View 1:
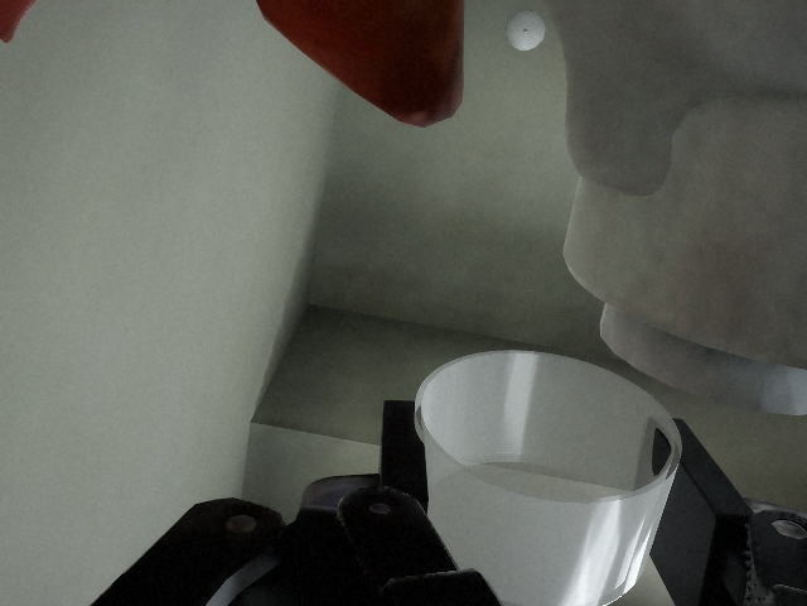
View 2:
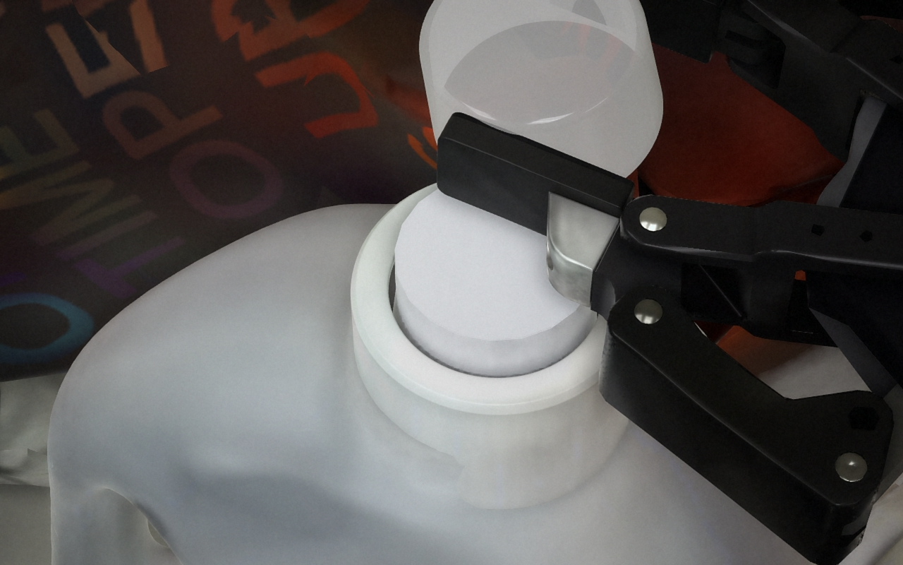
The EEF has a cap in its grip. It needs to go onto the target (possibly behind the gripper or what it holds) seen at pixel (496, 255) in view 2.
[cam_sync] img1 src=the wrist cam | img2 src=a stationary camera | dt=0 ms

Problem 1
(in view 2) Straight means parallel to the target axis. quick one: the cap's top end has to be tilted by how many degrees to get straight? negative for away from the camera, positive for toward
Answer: -2°
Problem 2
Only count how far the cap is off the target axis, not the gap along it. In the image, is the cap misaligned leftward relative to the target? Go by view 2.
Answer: No
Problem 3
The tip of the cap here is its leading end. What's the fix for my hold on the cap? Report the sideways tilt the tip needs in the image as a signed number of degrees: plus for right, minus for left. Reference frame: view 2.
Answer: -7°
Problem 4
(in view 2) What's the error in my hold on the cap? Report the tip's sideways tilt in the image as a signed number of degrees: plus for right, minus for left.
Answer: 7°
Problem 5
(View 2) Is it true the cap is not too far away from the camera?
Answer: No
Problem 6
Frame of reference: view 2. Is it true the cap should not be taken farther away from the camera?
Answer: Yes
